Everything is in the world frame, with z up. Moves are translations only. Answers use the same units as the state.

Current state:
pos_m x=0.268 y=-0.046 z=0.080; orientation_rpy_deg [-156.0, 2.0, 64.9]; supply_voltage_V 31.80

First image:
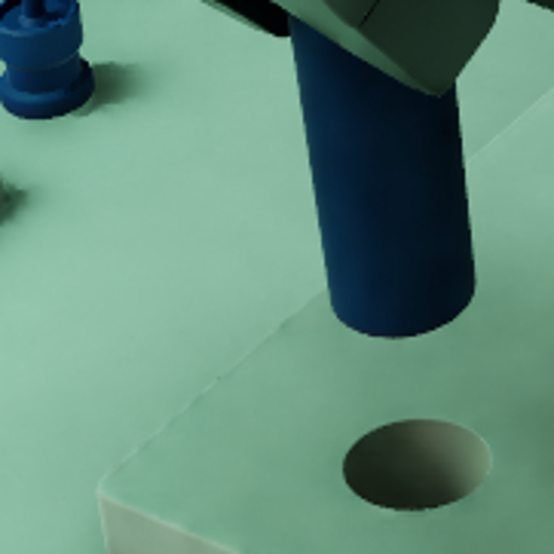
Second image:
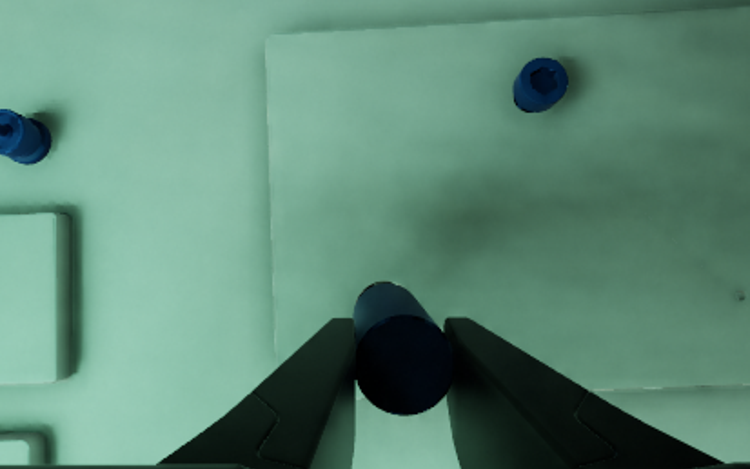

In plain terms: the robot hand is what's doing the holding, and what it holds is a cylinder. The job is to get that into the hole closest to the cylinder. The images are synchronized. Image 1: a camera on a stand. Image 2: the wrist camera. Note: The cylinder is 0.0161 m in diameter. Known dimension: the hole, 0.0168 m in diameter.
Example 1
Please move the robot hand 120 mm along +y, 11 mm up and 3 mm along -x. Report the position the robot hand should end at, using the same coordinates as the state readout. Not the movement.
x=0.265 y=0.074 z=0.091

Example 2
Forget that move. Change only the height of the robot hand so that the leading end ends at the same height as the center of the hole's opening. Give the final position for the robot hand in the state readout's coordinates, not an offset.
x=0.268 y=-0.046 z=0.055
